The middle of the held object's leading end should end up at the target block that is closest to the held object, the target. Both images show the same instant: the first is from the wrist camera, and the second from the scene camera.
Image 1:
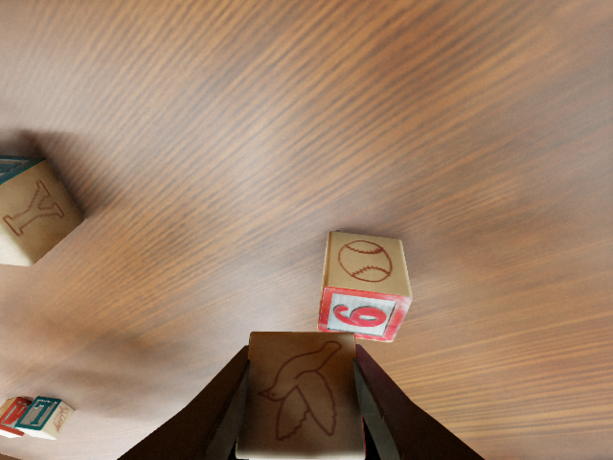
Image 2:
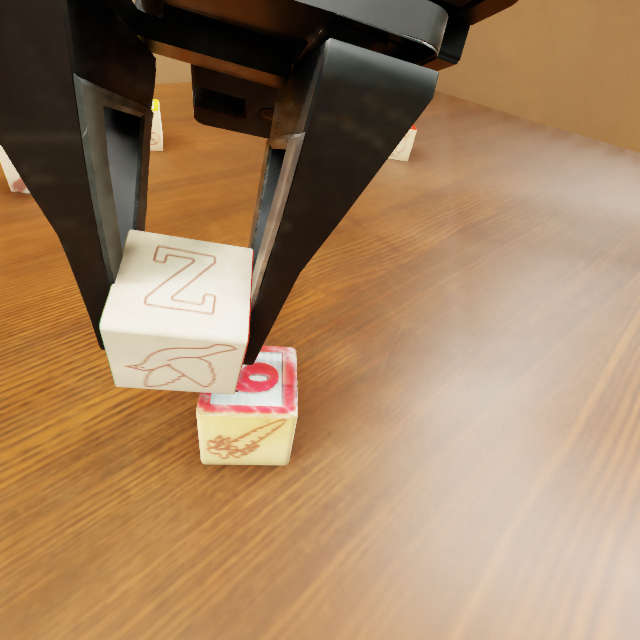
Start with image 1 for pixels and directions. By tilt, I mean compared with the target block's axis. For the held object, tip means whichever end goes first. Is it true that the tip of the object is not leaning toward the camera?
No

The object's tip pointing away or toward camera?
toward

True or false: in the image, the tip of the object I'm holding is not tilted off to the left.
False

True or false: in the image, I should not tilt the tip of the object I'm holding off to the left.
True

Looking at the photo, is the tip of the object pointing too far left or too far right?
It's pointing too far left.

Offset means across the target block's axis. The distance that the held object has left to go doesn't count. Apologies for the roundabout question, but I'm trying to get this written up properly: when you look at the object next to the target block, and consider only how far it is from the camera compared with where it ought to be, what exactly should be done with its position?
Move it farther from the camera

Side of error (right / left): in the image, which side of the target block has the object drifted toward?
Left

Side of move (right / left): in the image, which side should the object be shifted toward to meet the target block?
Right

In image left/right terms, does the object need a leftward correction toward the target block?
No
